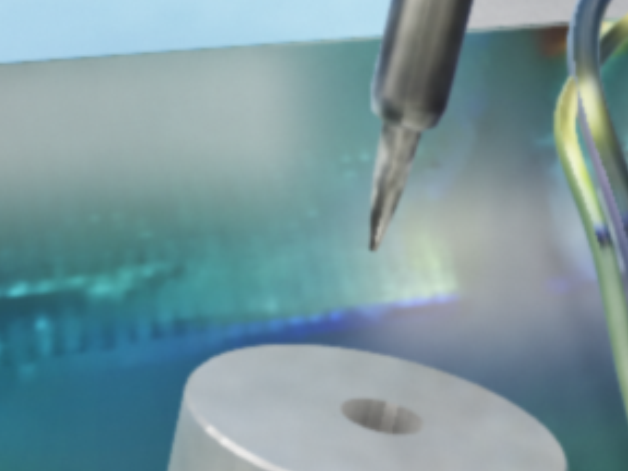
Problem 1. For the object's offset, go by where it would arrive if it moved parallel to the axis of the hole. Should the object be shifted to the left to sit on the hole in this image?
No
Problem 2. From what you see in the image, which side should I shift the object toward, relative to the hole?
The right
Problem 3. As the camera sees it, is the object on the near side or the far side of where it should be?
the near side
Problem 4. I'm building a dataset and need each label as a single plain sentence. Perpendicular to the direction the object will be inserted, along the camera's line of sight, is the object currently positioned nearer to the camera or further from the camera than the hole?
It is positioned nearer to the camera.
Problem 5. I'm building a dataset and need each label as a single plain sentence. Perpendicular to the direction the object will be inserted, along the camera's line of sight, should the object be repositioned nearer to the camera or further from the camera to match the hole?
It should be repositioned further from the camera.
